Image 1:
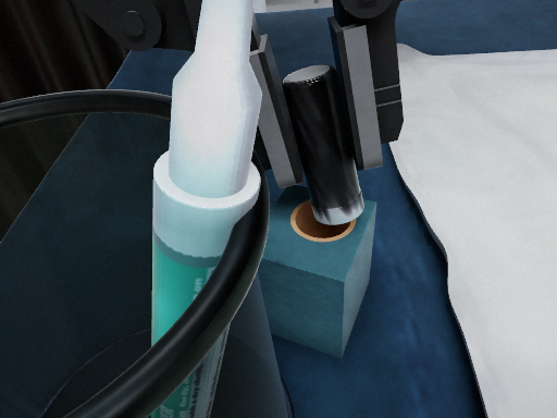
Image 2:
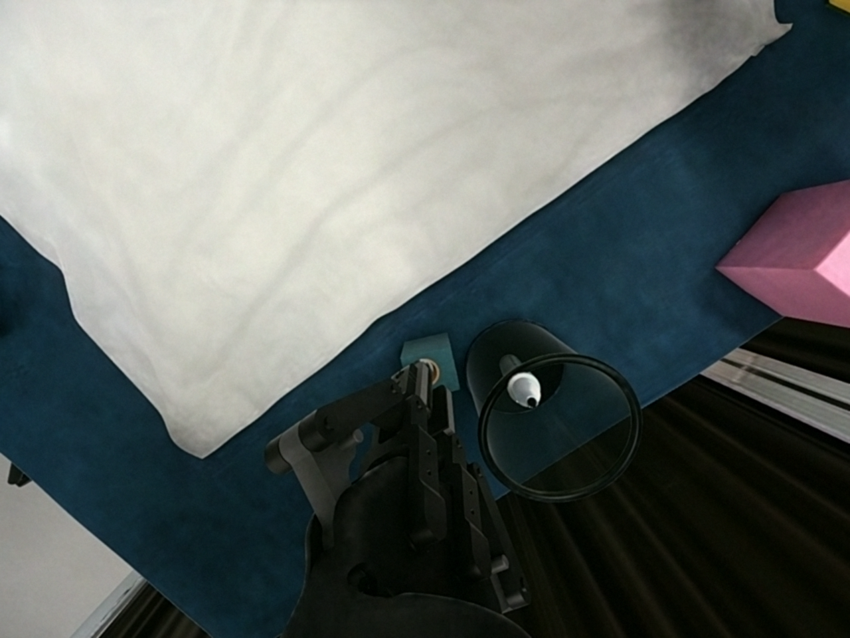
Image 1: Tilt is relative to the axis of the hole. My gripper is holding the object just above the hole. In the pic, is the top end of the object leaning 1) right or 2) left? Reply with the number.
2
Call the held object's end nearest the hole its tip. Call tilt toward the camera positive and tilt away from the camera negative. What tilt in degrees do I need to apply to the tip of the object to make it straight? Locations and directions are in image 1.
-8°
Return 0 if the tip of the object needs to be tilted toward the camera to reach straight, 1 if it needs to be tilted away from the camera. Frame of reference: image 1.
1
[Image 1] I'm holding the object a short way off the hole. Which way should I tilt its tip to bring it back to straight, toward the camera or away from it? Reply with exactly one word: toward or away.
away
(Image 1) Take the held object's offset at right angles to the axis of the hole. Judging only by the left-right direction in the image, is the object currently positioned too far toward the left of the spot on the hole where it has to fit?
No
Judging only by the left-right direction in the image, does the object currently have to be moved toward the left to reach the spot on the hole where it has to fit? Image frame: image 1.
Yes
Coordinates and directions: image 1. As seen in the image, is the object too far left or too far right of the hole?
Too far right
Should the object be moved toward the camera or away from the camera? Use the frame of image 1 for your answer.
away from the camera
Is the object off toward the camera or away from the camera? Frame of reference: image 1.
toward the camera
